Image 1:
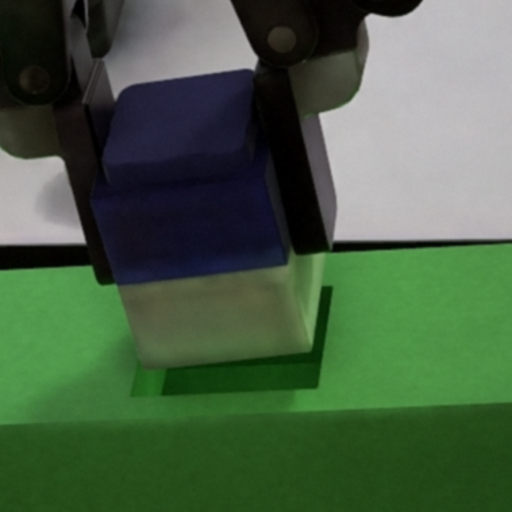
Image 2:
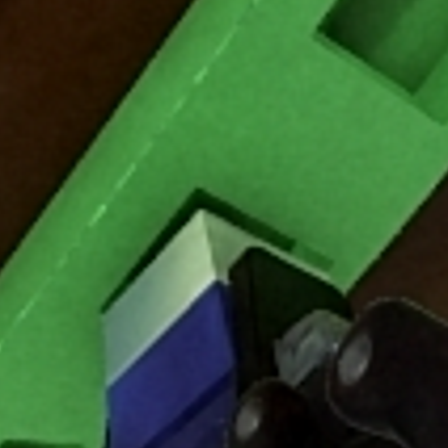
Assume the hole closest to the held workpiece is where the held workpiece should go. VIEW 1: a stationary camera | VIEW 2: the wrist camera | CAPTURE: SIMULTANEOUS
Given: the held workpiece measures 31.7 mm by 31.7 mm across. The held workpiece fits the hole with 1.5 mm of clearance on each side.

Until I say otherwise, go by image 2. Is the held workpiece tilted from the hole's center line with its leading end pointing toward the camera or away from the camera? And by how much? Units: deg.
toward, 6.9 deg

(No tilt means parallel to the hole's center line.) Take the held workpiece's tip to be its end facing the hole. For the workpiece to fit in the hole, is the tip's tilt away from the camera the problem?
No

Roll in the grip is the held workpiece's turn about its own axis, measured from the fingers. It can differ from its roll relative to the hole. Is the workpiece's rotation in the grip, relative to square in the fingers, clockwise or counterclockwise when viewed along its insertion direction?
Clockwise

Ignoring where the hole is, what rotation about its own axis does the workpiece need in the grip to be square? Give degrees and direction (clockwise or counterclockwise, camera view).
2.1° counterclockwise

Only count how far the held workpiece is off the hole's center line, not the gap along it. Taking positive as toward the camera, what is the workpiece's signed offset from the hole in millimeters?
+2 mm

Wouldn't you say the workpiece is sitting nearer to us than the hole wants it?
Yes

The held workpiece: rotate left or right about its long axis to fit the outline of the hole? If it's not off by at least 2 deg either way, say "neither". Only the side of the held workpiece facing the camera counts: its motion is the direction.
neither
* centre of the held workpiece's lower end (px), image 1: (236,309)
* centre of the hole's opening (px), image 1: (233,340)
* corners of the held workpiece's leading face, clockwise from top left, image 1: (165,268), (327,248), (312,352), (143,372)
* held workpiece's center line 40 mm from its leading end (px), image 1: (185,133)
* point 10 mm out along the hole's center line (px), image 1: (226,295)
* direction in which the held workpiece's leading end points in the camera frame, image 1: [0.24, 0.81, 0.54]
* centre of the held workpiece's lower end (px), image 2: (216,295)
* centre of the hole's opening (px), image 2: (217,288)
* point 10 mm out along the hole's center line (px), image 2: (224,317)
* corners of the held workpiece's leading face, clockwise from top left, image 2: (200,206), (328,273), (229,369), (102,314)
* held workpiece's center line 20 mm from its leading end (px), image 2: (231,369)
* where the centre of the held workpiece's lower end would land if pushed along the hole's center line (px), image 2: (212,280)
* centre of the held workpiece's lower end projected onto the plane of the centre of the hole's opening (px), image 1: (240,334)

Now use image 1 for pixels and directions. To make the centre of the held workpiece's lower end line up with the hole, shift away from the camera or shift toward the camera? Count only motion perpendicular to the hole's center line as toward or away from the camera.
toward
